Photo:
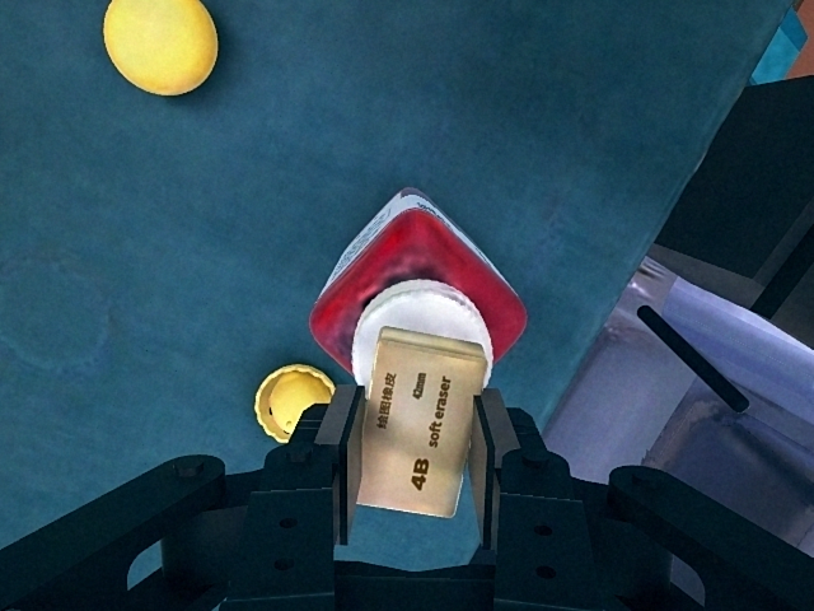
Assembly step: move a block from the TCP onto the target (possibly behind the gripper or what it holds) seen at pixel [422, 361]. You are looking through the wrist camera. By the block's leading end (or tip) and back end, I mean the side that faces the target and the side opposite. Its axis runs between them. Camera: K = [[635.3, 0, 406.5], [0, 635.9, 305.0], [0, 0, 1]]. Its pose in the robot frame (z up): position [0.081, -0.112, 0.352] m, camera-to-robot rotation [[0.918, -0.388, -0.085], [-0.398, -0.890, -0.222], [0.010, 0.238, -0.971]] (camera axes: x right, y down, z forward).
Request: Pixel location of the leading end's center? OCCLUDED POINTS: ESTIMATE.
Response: (417, 412)
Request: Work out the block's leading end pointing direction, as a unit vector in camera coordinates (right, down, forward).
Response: [0.02, -0.24, 0.97]
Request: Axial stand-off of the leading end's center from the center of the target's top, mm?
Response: 12.8 mm
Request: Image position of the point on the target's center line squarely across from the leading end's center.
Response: (424, 378)
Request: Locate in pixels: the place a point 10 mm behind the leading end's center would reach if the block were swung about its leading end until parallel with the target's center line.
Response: (418, 429)
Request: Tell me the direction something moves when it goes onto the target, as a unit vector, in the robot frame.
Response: [0.00, 0.00, -1.00]
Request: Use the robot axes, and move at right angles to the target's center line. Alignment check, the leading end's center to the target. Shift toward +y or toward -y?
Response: +y
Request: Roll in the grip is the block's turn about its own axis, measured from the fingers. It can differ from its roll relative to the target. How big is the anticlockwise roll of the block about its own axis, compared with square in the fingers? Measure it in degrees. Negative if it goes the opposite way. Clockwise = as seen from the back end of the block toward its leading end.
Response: -9
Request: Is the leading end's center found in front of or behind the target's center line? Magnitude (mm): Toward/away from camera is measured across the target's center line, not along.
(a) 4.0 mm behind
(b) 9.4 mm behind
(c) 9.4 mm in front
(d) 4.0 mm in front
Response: b
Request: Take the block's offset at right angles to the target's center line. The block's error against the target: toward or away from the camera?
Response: Away
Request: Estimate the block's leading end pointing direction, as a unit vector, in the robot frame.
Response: [0.03, -0.01, -1.00]
